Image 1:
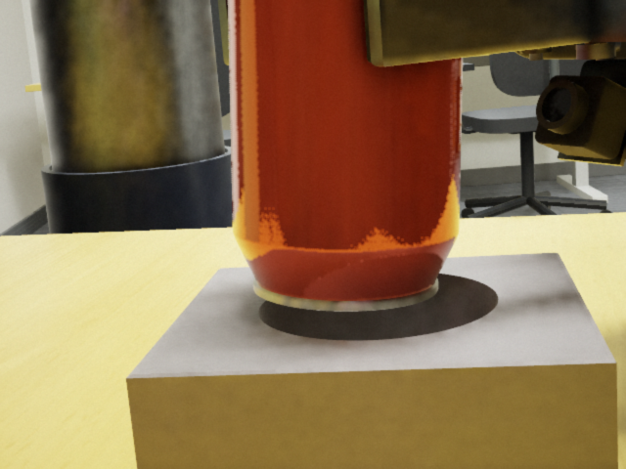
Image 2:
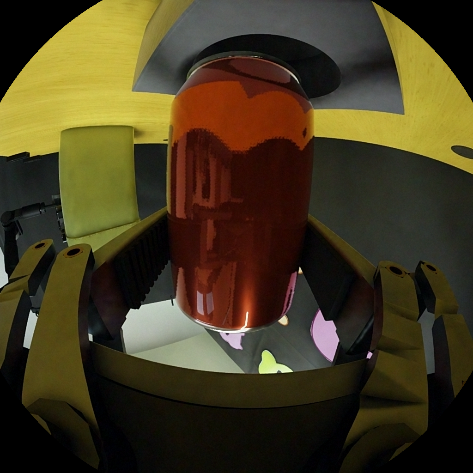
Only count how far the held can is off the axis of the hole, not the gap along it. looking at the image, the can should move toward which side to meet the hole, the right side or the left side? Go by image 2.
the right side
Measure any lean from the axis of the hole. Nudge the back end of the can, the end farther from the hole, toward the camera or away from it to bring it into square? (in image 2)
Away from it
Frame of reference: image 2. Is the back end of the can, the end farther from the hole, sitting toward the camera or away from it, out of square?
Toward the camera
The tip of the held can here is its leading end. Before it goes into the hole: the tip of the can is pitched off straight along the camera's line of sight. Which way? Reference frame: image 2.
Away from the lens
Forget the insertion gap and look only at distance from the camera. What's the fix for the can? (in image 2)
Move it toward the camera.
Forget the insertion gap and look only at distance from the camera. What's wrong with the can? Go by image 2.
Too far from the camera.
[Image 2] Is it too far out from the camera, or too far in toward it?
Too far out from the camera, 2.9 mm.
